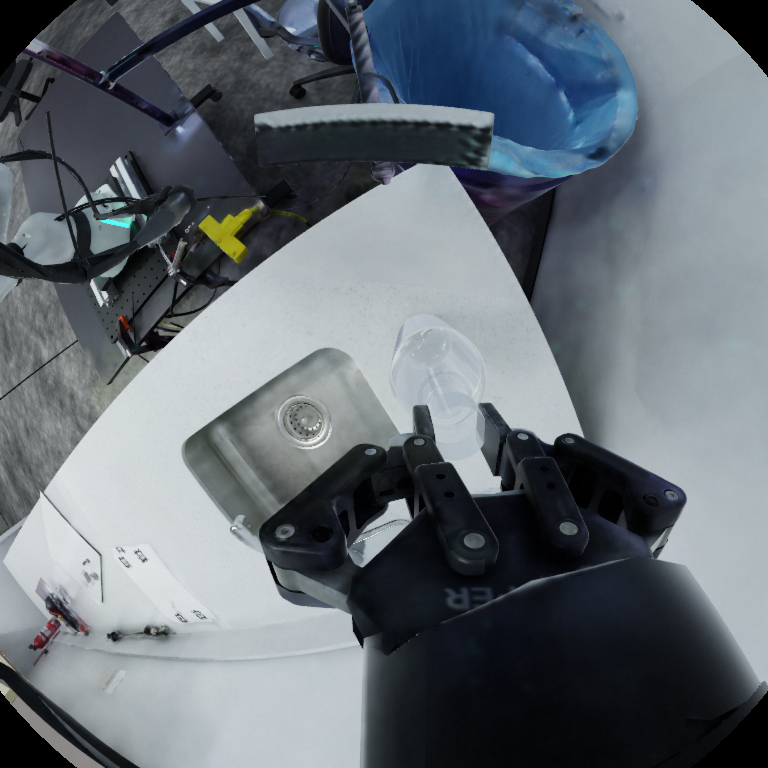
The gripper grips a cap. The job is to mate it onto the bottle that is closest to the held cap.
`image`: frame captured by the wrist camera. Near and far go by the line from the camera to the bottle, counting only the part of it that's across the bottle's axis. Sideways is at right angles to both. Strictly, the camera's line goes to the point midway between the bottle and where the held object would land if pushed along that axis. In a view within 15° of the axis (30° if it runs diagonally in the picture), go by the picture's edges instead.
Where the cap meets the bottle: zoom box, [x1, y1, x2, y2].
[400, 350, 510, 460]
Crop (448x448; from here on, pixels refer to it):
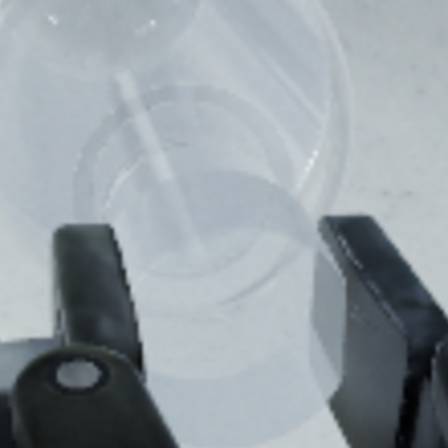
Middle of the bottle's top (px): (185, 197)
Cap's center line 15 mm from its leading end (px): (230, 334)
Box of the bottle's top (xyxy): [72, 85, 296, 302]
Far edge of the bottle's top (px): (220, 297)
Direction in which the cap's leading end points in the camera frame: [0.02, -0.35, 0.94]
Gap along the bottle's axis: 28.6 mm
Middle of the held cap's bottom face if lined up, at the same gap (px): (209, 264)
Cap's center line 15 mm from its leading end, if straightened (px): (225, 323)
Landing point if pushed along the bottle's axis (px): (186, 209)

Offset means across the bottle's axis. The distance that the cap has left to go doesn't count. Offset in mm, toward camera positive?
-1.8 mm

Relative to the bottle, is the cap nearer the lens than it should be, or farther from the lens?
Farther

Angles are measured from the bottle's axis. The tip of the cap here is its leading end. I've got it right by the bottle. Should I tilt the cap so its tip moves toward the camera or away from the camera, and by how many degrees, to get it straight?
Tip away from the camera, 6.4°

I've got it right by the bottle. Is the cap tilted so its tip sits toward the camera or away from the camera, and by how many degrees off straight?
Tip toward the camera, 6.4°
